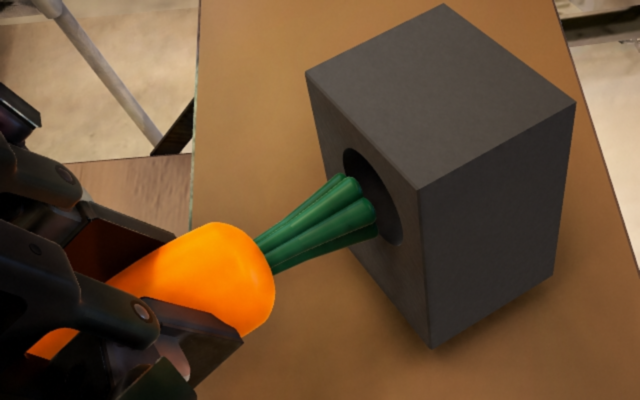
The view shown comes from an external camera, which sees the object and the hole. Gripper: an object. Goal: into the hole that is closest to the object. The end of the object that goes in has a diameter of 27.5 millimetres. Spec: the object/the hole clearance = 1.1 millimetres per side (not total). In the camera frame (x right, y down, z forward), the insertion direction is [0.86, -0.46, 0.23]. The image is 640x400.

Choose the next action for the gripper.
Move the object 2.0 mm towards the camera. Then guide it straight in.
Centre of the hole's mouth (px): (371, 197)
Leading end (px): (362, 201)
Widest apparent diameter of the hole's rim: 110 px
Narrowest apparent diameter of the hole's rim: 32 px
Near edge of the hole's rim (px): (387, 189)
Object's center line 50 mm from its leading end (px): (199, 294)
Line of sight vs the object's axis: 73°
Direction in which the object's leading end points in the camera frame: [0.85, -0.47, 0.24]
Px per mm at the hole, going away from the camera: 1.1
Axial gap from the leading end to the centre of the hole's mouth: 2.3 mm
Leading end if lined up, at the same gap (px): (364, 201)
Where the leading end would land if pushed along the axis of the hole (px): (369, 198)
